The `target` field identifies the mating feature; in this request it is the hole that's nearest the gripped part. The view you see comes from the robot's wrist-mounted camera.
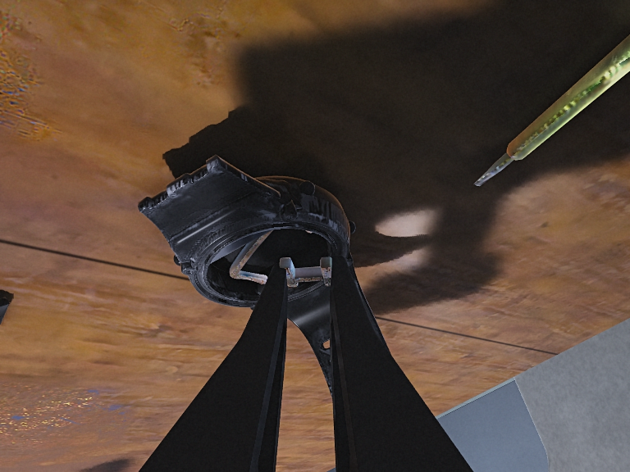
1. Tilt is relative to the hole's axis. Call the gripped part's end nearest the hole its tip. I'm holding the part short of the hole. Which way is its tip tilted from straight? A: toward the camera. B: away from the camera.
A
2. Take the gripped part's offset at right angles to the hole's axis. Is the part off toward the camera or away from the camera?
toward the camera
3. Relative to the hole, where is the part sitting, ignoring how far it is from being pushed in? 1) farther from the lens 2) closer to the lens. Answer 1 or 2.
2
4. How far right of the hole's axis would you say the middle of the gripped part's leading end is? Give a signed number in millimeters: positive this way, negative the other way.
10
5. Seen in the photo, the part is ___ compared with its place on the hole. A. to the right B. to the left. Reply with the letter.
A
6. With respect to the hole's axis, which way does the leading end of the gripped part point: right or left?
Right
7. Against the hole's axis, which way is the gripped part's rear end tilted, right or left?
Left
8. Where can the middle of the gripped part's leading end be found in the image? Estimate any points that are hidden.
(308, 266)
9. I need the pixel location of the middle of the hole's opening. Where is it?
(271, 267)
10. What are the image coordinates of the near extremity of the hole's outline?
(261, 231)
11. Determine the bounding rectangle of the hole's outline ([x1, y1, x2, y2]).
[207, 228, 333, 300]
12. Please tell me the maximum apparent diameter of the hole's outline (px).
129 px
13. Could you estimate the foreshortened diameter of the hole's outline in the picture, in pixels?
67 px
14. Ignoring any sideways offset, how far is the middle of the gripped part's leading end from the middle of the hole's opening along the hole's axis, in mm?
3 mm
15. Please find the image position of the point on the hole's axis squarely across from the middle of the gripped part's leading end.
(273, 276)
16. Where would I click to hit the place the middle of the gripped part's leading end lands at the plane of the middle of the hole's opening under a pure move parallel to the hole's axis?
(306, 257)
